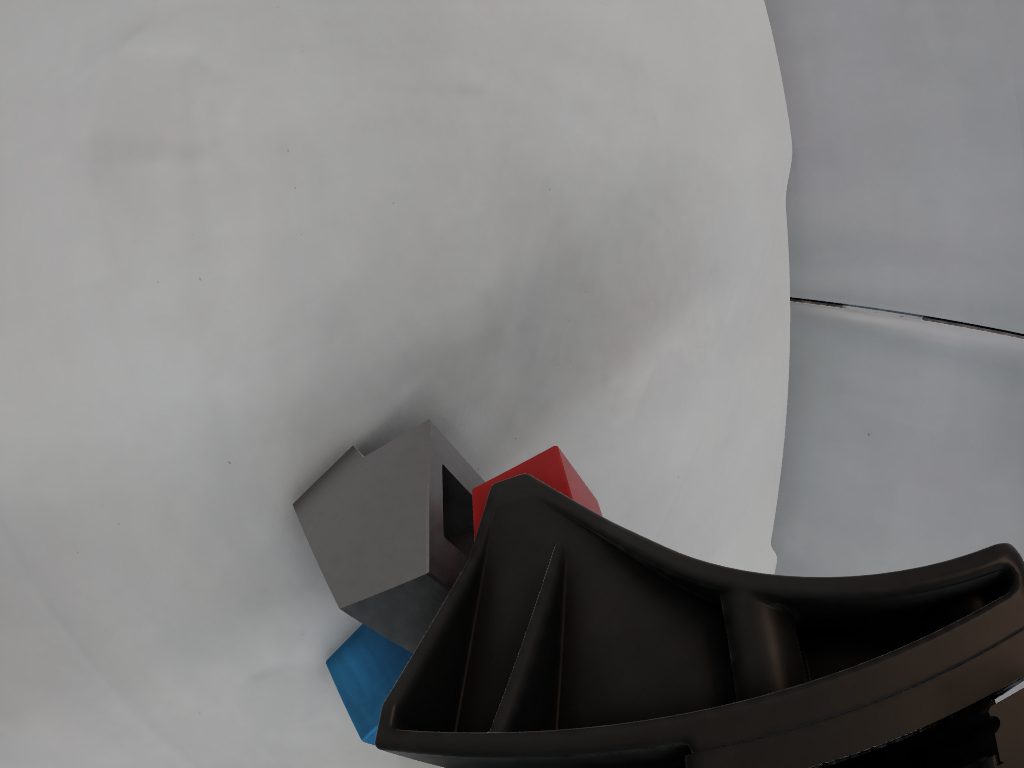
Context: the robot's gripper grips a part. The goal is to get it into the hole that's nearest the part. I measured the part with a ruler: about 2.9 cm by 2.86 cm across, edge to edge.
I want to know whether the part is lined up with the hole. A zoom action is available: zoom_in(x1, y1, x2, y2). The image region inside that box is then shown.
zoom_in(340, 370, 670, 700)
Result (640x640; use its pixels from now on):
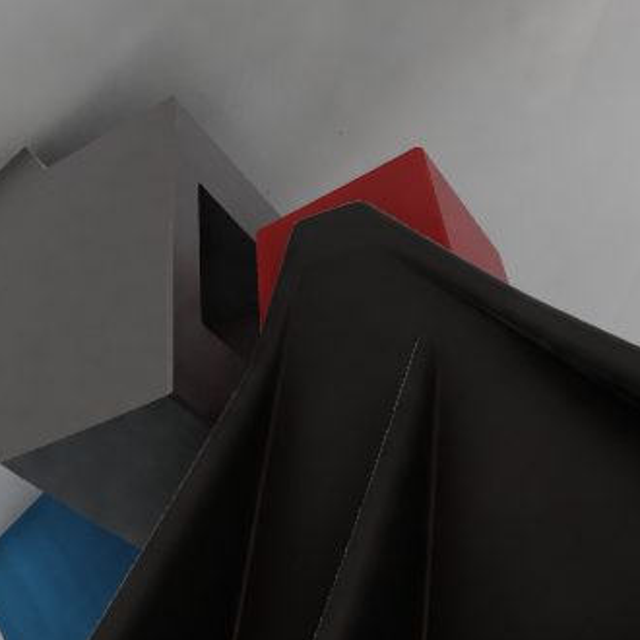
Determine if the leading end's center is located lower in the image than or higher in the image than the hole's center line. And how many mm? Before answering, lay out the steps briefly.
Leading end at (309, 346), hole at (254, 301)
Gap along the axis ≈ 4.4 mm
Pushed straight in, it lands at (285, 357)
Its miss has a component of 63.9 px toward the bottom of the picture
Scale that way ≈ 6.41 px/mm
Offset = 63.9 / 6.41 = 10.0 mm
Answer: 10.0 mm lower
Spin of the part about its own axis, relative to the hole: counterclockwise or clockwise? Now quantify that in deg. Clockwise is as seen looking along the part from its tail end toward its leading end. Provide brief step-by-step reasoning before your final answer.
Across its leading end, its midline runs from (303, 281) to (317, 421)
Matched to the hole, that would run from (301, 279) to (319, 422)
So it's rolled about 2° clockwise
Answer: 2° clockwise
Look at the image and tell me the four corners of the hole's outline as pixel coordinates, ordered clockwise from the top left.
(198, 181), (296, 283), (314, 421), (201, 324)
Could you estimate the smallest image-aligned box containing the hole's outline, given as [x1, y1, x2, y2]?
[198, 181, 314, 421]
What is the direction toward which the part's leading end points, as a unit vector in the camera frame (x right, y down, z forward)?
[-0.85, 0.50, 0.19]
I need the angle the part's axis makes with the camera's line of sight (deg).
68
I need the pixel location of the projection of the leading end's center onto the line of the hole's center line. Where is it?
(278, 290)
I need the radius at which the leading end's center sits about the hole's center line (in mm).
10.1
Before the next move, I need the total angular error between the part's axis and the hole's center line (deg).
1
